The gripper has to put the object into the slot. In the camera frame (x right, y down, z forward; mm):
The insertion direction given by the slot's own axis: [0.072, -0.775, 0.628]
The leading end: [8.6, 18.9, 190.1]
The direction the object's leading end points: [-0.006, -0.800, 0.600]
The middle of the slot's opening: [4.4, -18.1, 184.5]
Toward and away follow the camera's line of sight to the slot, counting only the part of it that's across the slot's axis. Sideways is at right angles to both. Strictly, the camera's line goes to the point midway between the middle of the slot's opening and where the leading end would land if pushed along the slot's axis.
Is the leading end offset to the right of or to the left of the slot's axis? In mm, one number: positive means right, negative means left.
6
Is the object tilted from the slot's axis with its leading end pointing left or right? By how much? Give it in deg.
Left, 4.5 deg
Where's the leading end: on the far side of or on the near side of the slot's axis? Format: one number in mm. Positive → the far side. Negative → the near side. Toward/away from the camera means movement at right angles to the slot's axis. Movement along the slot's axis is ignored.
28
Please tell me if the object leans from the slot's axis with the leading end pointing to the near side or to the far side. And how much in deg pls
Near side, 2.1 deg
